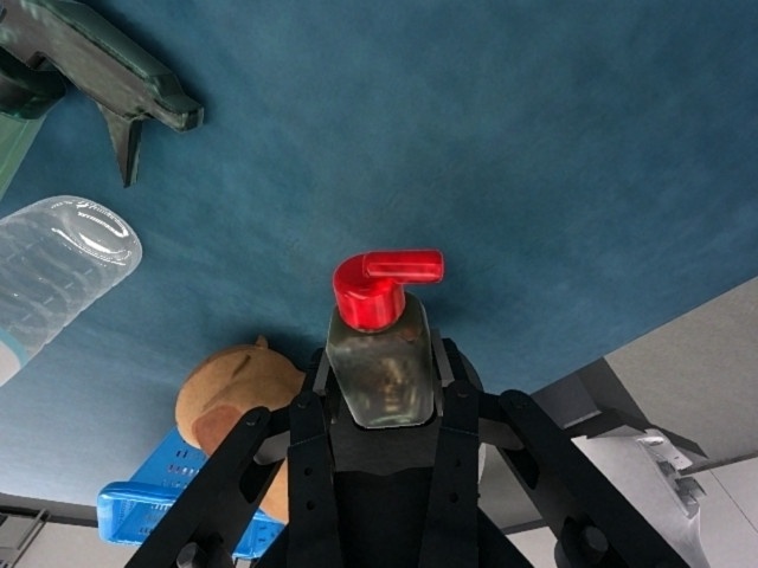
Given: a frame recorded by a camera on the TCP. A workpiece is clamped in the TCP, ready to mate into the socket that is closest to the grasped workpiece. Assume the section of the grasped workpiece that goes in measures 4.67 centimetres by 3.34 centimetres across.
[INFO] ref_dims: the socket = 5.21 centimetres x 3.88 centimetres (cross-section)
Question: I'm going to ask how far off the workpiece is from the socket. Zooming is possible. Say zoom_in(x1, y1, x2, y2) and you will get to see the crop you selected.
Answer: zoom_in(230, 220, 550, 540)
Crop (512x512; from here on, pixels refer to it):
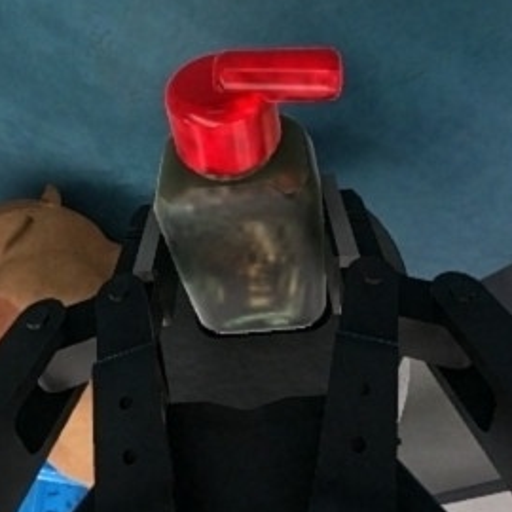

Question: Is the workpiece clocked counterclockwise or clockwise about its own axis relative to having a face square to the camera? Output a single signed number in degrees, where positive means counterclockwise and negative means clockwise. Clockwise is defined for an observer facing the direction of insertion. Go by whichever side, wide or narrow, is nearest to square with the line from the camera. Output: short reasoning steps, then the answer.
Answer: Across its leading end, its midline runs from (206, 293) to (317, 283)
Square to the camera, that would run from (206, 301) to (315, 275)
So it's rolled about 9° clockwise
Final answer: -9

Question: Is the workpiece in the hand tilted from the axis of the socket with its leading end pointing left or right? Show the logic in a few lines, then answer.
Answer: Leading end at (261, 288)
50 mm back along its center line: (243, 206)
If it were straight, that would be at (231, 207)
The difference has a component of 12.3 px right
At about 3.26 px/mm, that's 12.3 / 3.26 = 3.8 mm
Its rear end leans asin(3.8 / 50) = 4° that way, so its leading end points left
Final answer: Left

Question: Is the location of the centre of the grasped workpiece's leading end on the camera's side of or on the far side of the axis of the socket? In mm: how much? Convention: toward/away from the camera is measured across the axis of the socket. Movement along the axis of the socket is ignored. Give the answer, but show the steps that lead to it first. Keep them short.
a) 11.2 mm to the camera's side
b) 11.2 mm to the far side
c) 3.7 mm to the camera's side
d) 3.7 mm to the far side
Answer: Leading end at (261, 288), socket at (262, 283)
Gap along the axis ≈ 3.4 mm
Pushed straight in, it lands at (262, 293)
Its miss has a component of 9.1 px towards the camera
Scale that way ≈ 2.44 px/mm
Offset = 9.1 / 2.44 = 3.7 mm
Final answer: c
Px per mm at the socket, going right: 2.6
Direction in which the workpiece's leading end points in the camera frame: [0.14, 0.77, 0.63]
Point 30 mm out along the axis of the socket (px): (245, 239)
